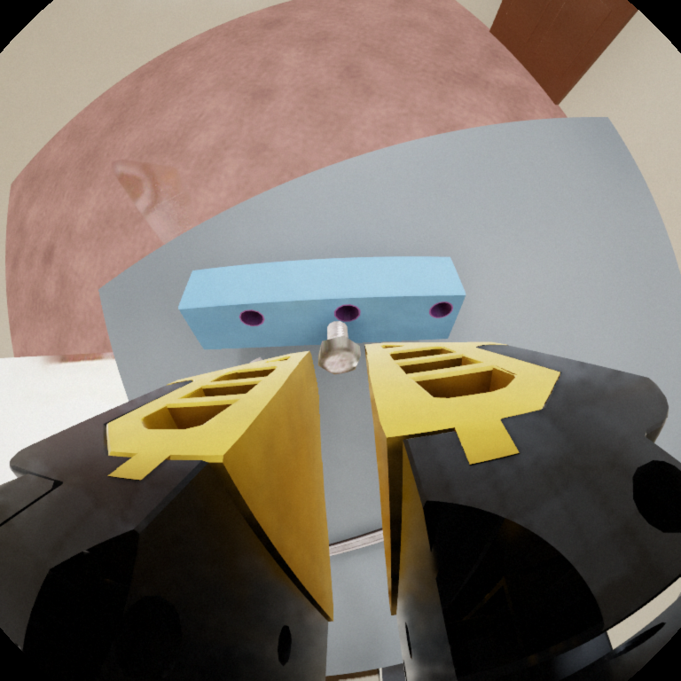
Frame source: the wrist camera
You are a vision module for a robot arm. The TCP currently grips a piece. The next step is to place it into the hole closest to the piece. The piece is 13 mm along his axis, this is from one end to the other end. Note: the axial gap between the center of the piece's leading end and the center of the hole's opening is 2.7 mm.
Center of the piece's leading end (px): (337, 328)
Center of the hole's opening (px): (347, 313)
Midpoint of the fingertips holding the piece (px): (339, 363)
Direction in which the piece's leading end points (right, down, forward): [-0.05, -0.69, 0.72]
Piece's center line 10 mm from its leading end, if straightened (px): (338, 358)
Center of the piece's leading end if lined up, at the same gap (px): (347, 320)
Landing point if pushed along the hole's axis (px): (336, 321)
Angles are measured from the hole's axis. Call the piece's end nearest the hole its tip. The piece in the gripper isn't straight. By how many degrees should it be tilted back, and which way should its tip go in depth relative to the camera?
10.4°, tip toward the camera
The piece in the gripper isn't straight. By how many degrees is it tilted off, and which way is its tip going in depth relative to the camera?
10.4°, tip away from the camera
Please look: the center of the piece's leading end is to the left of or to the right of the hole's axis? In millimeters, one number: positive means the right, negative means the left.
-3.2
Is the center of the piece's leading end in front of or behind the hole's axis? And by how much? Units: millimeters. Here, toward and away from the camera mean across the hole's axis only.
Behind, 3.6 mm
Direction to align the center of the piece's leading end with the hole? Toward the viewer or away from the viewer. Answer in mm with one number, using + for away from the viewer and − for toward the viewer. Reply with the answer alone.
-3.6
